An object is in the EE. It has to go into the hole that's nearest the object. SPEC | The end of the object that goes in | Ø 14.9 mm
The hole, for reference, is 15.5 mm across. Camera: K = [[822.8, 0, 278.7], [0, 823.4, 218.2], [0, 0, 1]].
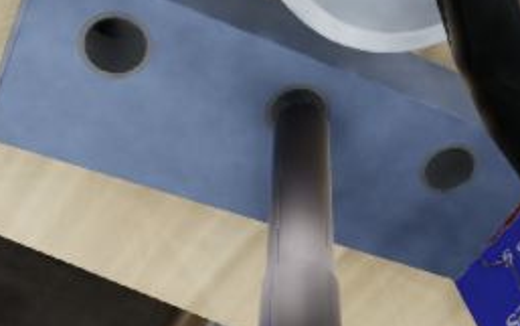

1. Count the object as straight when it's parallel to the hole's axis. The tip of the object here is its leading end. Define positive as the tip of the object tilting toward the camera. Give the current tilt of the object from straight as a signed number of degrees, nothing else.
-3.2
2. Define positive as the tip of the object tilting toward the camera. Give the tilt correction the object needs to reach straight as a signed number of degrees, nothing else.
3.2
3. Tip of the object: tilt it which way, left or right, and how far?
9.4° to the left
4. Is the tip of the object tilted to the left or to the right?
The tip is tilted to the right.
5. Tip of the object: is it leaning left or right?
Right.
